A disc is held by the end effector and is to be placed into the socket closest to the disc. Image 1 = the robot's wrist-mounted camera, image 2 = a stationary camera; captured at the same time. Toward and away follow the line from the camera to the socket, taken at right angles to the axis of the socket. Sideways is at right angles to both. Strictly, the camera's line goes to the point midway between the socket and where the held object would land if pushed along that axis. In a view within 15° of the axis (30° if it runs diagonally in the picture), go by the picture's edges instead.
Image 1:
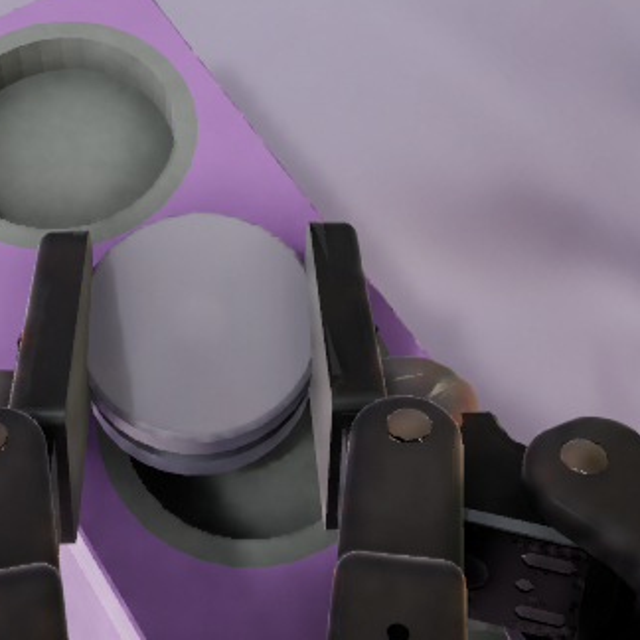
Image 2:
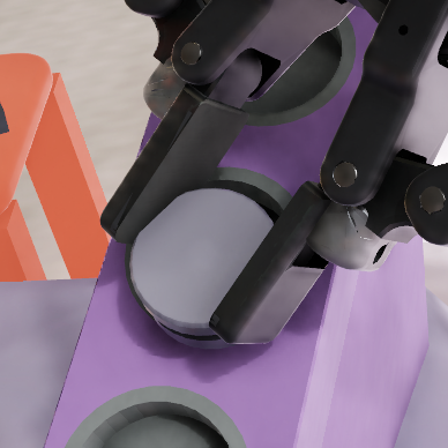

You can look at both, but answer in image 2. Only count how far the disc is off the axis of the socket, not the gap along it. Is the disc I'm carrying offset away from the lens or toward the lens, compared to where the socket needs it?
It's offset toward the lens.
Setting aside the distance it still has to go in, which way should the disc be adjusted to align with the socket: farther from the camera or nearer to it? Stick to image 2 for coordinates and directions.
Farther
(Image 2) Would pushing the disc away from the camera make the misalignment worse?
No
